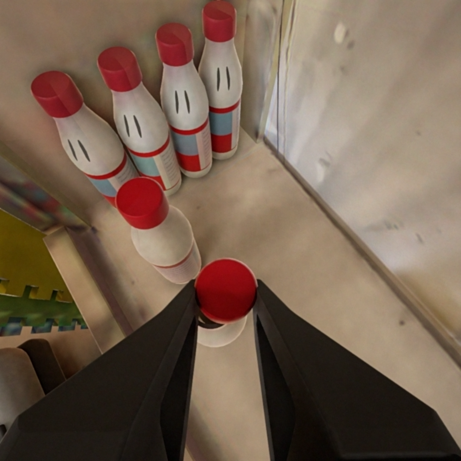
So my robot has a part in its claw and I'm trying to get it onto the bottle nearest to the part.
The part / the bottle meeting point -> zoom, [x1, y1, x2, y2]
[170, 220, 300, 350]
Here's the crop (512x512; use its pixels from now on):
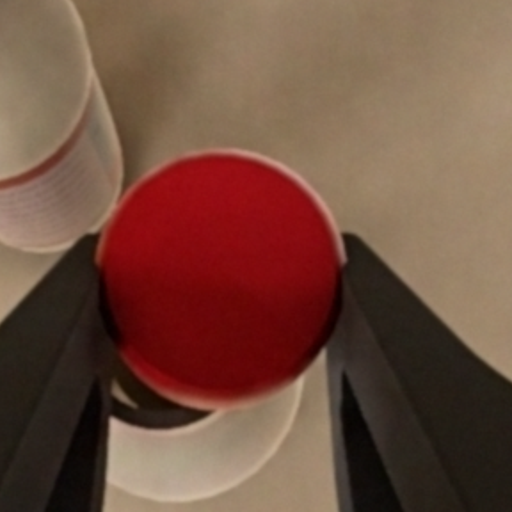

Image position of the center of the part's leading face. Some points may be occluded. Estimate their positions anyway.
(220, 288)

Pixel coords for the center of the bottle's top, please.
(162, 330)

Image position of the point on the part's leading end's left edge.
(104, 287)

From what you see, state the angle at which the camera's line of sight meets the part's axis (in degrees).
7°

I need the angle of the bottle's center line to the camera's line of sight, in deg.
6°

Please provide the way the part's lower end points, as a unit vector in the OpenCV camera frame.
[-0.02, 0.35, 0.94]

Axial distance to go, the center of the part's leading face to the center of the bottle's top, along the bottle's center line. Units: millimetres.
Can't tell exactly when looking along the axis: roughly 0 to 12 mm. A side view would settle it.

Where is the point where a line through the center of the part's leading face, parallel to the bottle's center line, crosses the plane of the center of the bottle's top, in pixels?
(219, 294)

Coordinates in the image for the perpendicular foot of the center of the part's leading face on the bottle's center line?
(159, 325)

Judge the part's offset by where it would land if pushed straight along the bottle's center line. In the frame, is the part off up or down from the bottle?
up

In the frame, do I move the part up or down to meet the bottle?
down

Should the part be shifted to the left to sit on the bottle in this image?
Yes

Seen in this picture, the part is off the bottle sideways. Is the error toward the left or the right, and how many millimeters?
Toward the right, 6.4 mm

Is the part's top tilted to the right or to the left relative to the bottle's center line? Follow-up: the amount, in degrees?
0°

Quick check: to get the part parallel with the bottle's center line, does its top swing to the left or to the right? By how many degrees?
0°

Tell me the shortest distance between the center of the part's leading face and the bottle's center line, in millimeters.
7.6 mm
